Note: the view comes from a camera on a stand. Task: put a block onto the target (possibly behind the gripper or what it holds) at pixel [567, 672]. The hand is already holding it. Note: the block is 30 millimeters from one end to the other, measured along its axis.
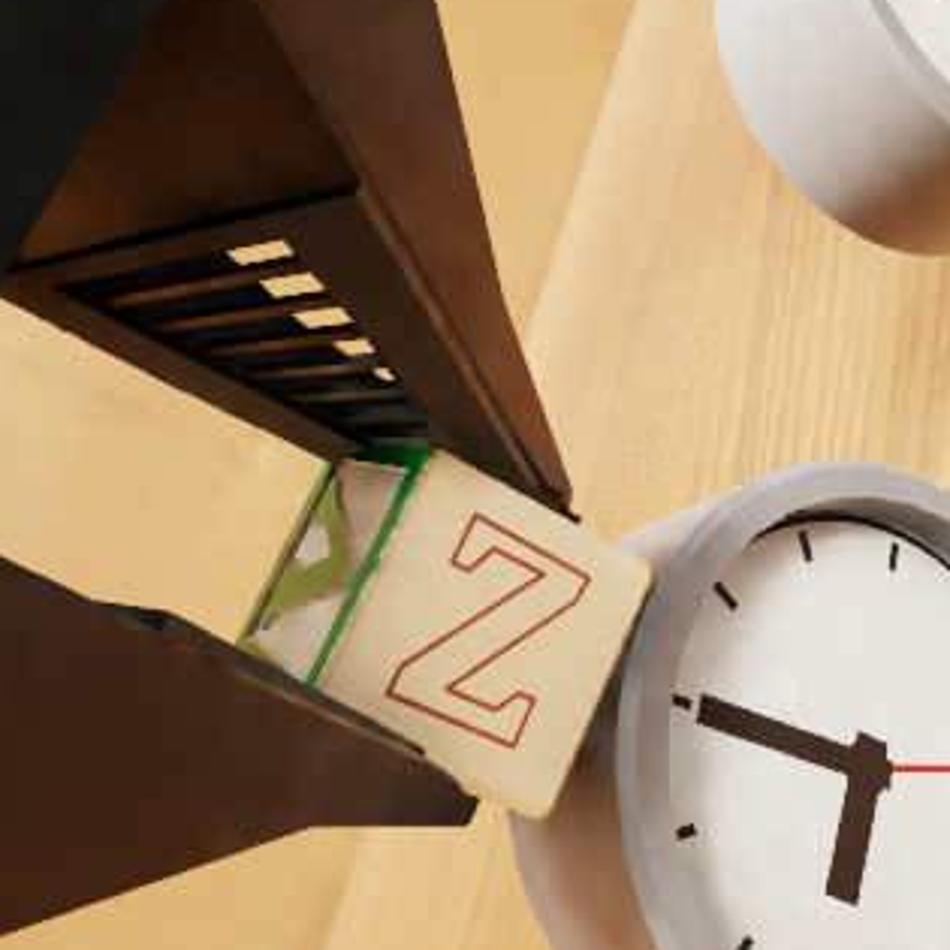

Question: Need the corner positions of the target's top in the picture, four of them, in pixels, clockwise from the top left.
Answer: (532, 622), (650, 583), (613, 738), (495, 748)

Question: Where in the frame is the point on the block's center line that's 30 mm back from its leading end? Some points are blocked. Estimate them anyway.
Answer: (318, 562)

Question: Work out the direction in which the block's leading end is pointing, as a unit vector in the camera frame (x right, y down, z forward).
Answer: [0.76, 0.45, 0.47]

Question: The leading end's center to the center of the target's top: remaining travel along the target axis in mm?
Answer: 4 mm

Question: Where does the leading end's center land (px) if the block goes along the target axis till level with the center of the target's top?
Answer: (568, 675)

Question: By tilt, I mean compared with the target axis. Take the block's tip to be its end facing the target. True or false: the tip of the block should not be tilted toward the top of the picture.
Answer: False

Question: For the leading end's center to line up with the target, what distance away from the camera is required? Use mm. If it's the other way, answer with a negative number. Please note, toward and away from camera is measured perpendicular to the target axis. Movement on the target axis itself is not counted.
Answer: +1

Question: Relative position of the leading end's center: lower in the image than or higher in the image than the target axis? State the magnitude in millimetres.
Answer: 0 mm

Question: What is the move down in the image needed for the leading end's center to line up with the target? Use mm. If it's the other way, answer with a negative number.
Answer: 0

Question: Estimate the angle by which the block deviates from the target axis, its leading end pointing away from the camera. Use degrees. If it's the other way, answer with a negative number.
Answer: +10.1

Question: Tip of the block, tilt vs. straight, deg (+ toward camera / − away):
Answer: -10.1°

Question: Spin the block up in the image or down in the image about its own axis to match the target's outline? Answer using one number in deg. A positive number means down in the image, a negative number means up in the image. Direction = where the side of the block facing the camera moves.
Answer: -15.1
